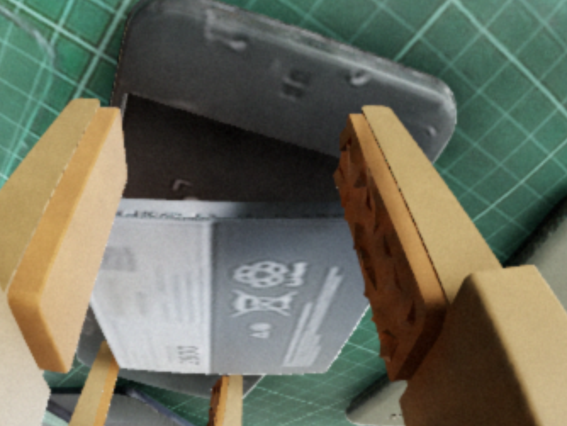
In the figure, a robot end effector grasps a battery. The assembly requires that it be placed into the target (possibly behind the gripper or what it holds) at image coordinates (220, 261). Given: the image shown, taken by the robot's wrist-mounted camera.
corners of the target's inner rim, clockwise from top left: [123, 90], [415, 179], [278, 354], [87, 305]
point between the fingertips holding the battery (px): [229, 146]
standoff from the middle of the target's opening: 1.6 cm
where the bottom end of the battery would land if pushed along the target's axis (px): [235, 251]
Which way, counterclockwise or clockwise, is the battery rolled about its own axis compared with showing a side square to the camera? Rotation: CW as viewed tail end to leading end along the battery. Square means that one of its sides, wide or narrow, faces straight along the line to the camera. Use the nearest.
clockwise
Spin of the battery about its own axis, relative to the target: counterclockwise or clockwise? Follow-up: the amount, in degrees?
14 deg counterclockwise
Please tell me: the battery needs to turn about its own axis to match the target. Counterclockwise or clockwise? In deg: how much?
14 deg clockwise
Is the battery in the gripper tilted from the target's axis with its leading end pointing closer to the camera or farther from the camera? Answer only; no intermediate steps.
closer
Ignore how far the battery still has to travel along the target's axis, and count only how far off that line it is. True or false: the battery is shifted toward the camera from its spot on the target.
True
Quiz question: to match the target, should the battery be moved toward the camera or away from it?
Away from it
